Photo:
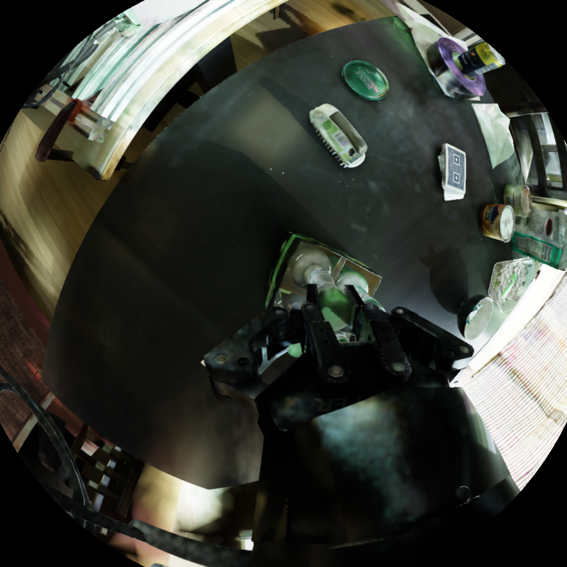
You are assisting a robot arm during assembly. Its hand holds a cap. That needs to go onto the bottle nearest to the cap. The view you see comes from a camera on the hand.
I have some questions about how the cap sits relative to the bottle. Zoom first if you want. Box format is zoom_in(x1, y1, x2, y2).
zoom_in(280, 250, 380, 350)
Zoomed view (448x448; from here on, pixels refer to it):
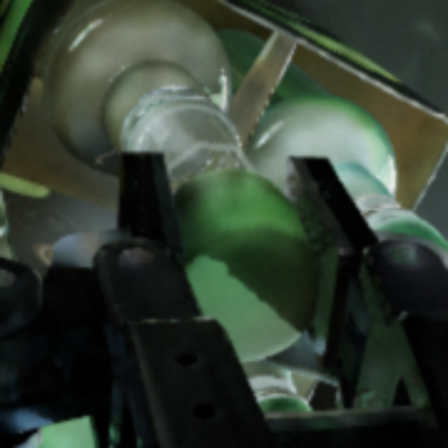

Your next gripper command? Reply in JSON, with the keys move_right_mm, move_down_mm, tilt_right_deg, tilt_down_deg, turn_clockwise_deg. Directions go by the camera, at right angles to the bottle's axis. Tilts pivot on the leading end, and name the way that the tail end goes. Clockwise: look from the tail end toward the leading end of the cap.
{"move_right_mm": 1.8, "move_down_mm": -0.6, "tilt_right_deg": 8, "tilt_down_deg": -1, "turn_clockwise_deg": 0}
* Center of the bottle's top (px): [208, 190]
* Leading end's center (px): [225, 233]
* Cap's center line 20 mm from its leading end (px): [243, 290]
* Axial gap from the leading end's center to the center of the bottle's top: 18 mm
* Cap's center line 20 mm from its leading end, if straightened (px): [260, 287]
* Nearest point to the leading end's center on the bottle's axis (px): [235, 229]
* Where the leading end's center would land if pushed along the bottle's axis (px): [199, 193]
